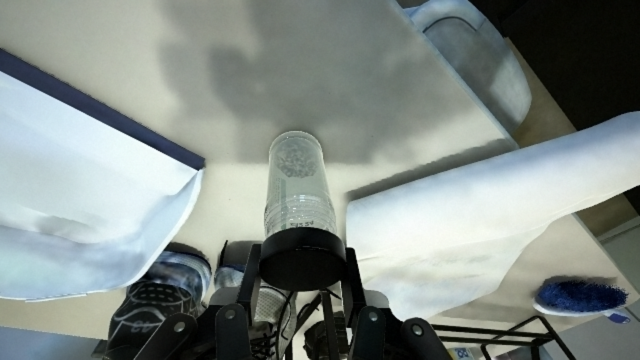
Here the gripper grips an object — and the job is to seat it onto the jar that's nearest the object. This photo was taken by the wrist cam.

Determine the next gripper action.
Tilt the object's tail end 3° right and 4° towards the camera, pivoting on its leading end. Then slide it straight on.
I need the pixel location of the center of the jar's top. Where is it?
[301, 240]
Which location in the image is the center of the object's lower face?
[303, 252]
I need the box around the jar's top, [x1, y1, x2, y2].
[266, 216, 335, 261]
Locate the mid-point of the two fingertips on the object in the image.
[303, 253]
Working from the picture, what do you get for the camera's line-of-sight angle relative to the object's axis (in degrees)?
58°
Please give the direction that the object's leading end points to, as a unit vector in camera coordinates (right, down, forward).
[-0.05, -0.68, 0.73]
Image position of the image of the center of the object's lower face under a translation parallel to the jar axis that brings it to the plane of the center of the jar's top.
[302, 240]
